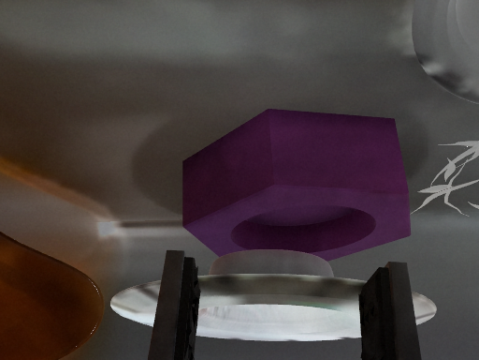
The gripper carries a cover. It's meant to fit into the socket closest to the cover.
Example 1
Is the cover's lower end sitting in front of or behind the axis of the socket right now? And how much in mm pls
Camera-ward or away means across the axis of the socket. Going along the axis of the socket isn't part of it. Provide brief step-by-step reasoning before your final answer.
Leading end at [270, 264], socket at [302, 232]
Gap along the axis ≈ 10.6 mm
Pushed straight in, it lands at [268, 235]
Its miss has a component of 0.6 px away from the viewer
Scale that way ≈ 0.93 px/mm
Offset = 0.6 / 0.93 = 0.6 mm
Final answer: behind, 0.6 mm
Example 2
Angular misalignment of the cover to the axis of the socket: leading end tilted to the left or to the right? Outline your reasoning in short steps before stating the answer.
Leading end at [270, 264]
10 mm back along its center line: [270, 293]
If it were straight, that would be at [272, 293]
The difference has a component of 2.3 px to the left
At about 2.97 px/mm, that's 2.3 / 2.97 = 0.8 mm
Its tail end leans asin(0.8 / 10) = 5° that way, so its leading end points to the right
Final answer: right
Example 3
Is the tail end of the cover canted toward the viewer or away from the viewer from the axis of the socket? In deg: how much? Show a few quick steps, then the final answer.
If it were straight, the cover would be seen about 74° from end-on
It's seen about 75° from end-on
Its tail end leans 75 - 74 = 1° away from the viewer, so its leading end points toward the viewer
Final answer: away, 1 deg
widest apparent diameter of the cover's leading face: 120 px
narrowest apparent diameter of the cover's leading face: 31 px
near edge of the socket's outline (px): [302, 205]
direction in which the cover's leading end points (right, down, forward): [0.03, -0.91, 0.41]
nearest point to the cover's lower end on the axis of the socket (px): [305, 261]
